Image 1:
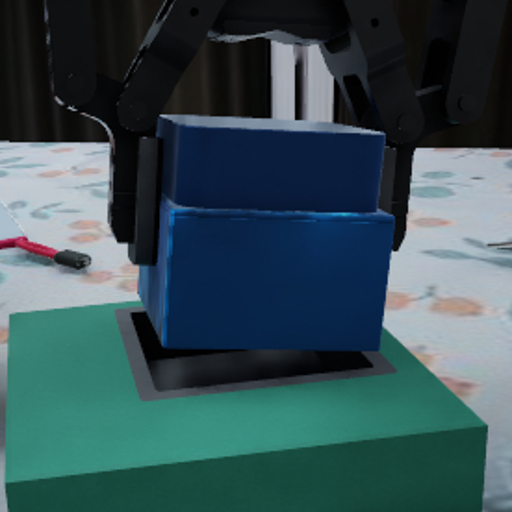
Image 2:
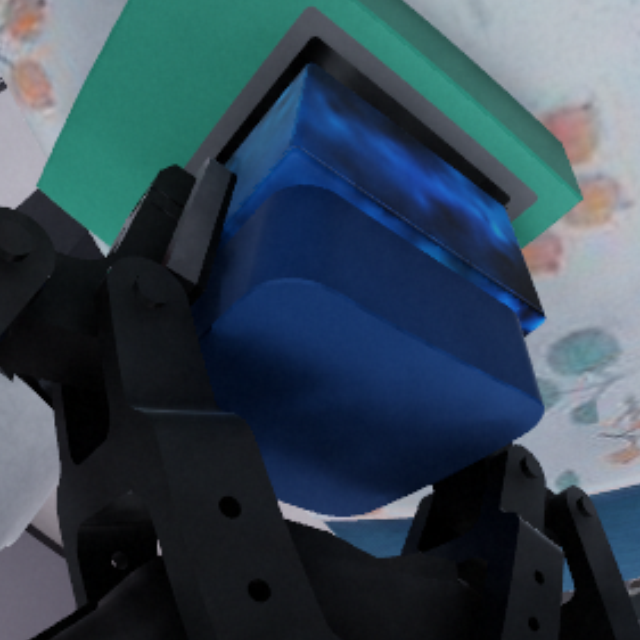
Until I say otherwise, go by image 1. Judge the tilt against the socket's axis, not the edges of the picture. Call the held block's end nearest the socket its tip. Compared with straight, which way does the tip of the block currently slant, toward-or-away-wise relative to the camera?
Toward the camera
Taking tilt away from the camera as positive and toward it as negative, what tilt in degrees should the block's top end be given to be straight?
-6°
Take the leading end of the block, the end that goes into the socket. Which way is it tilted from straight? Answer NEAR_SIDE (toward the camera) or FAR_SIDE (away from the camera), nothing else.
NEAR_SIDE
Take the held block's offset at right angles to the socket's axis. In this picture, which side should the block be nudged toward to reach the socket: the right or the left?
It should be nudged toward the left.
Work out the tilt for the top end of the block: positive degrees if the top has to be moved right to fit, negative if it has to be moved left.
-6°
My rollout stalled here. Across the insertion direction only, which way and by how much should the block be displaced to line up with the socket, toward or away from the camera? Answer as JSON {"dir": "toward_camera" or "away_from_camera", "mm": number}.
{"dir": "away_from_camera", "mm": 1.4}
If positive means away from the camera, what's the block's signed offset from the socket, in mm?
-1.4 mm
